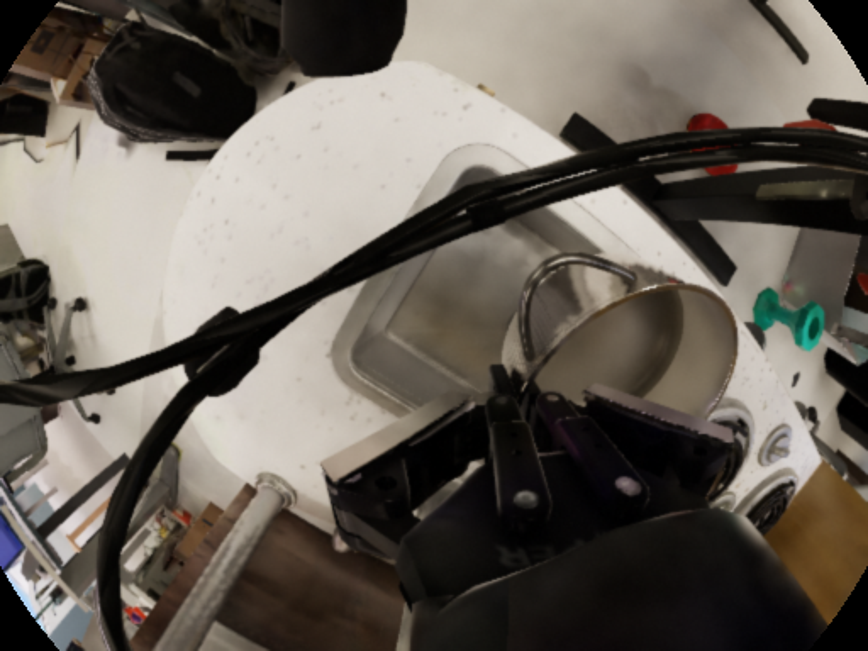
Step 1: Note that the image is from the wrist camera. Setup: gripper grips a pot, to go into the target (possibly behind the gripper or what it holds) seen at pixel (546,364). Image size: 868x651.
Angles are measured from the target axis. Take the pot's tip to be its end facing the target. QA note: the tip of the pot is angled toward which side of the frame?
Left

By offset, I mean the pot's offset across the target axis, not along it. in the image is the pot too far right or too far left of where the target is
too far right

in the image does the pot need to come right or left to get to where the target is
left

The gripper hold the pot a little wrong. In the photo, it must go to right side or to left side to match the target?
Left side

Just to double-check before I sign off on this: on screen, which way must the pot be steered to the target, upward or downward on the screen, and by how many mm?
Downward, 22.0 mm

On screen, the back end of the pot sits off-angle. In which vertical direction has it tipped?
Down

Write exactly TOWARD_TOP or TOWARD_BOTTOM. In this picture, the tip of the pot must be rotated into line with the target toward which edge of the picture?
TOWARD_BOTTOM
